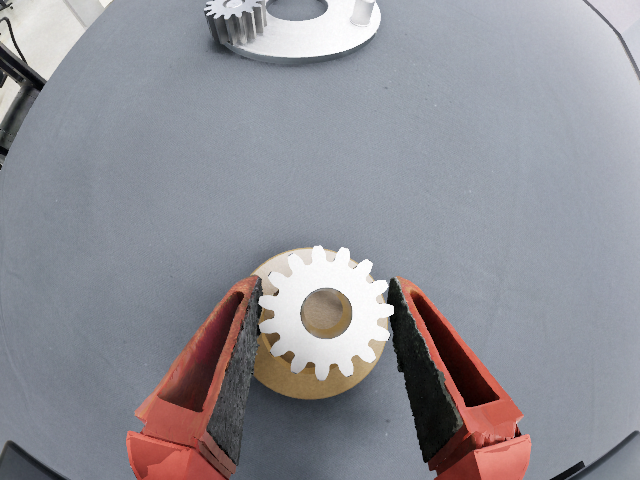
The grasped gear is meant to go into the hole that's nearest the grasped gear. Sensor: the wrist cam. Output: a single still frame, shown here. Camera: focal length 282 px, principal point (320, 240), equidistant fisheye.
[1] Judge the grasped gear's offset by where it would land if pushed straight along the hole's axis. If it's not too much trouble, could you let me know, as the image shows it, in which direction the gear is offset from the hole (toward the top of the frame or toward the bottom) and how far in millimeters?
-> Toward the top of the frame, 10.6 mm
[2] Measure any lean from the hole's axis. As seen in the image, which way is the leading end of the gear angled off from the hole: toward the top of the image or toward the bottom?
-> bottom
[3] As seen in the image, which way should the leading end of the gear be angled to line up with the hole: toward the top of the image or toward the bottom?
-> top
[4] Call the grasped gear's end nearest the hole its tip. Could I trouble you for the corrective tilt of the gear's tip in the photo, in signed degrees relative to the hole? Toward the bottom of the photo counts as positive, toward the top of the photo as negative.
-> -3°
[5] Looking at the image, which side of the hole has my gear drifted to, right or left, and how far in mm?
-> Right, 3.7 mm
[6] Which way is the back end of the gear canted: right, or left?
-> It's canted left.
